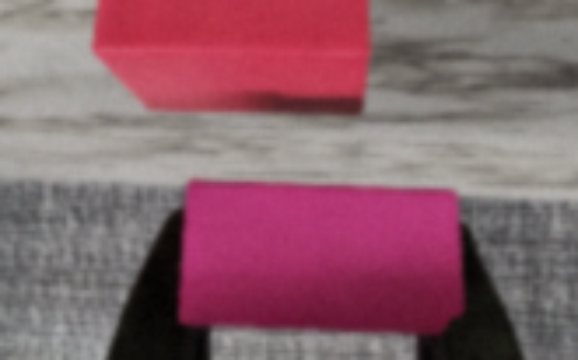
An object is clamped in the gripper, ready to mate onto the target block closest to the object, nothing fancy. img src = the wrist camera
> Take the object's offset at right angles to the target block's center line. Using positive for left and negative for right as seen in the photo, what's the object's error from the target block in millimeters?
-9 mm
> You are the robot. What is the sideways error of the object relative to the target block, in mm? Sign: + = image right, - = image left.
+9 mm
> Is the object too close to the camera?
No.
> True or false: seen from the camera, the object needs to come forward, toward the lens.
True
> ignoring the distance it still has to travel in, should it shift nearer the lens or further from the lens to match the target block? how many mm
nearer the lens, 9 mm
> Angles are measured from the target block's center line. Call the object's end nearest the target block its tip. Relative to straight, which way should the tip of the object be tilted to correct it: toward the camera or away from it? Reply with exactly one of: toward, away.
away
